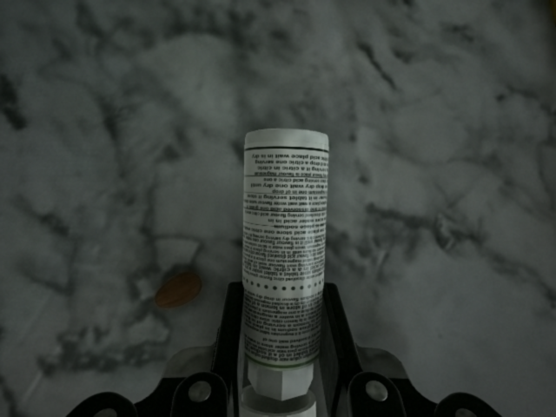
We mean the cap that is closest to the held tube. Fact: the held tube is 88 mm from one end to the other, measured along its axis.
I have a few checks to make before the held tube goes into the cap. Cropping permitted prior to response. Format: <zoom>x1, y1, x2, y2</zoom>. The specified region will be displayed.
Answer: <zoom>180, 107, 490, 417</zoom>
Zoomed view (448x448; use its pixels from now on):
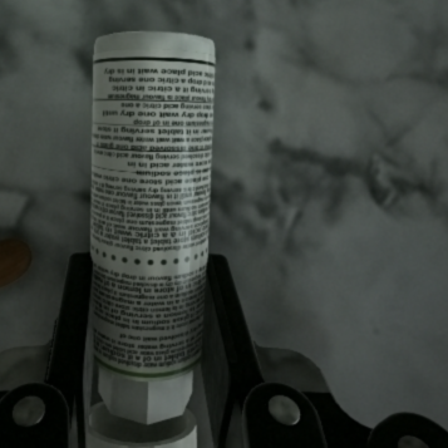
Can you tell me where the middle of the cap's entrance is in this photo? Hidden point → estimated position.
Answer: (138, 418)
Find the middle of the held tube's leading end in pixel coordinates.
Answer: (145, 392)
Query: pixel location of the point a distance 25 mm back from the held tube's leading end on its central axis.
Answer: (147, 297)
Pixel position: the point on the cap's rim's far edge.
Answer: (139, 398)
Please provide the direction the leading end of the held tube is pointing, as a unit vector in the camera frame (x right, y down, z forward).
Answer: [-0.02, 1.00, 0.09]
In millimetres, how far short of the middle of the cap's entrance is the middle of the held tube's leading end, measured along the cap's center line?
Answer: 6 mm
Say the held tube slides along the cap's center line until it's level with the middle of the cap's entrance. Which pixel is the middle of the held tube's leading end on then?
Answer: (144, 417)
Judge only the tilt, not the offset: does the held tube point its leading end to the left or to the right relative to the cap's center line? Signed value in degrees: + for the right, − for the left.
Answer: -1
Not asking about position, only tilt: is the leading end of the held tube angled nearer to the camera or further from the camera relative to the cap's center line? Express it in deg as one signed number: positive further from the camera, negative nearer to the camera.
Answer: 14
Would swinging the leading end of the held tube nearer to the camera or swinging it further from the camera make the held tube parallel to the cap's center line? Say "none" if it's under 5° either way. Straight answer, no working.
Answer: Nearer
